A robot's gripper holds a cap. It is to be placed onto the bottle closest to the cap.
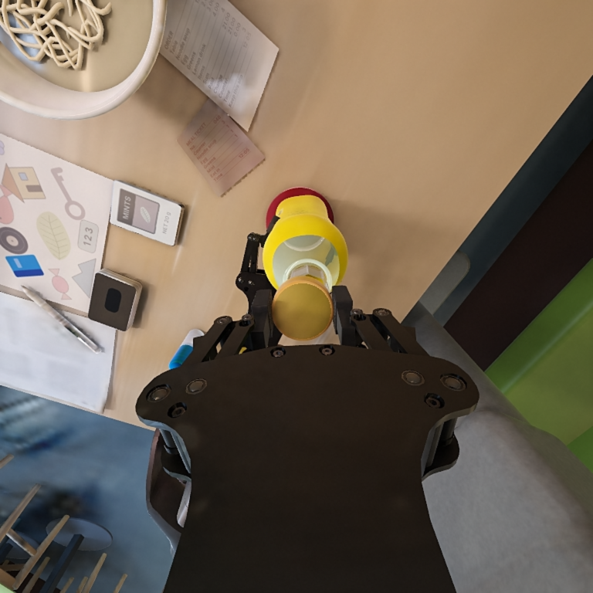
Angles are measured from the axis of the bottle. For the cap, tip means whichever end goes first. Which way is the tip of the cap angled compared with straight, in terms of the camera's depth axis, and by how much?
Away from the camera, 16°
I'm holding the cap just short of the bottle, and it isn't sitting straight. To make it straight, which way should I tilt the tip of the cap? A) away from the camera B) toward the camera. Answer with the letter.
B
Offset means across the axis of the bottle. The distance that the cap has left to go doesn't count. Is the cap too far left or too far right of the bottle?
left
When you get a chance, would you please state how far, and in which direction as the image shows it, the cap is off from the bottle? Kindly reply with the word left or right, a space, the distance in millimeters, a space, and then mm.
left 3.7 mm
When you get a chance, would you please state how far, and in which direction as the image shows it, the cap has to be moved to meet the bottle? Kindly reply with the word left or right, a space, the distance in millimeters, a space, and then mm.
right 3.7 mm
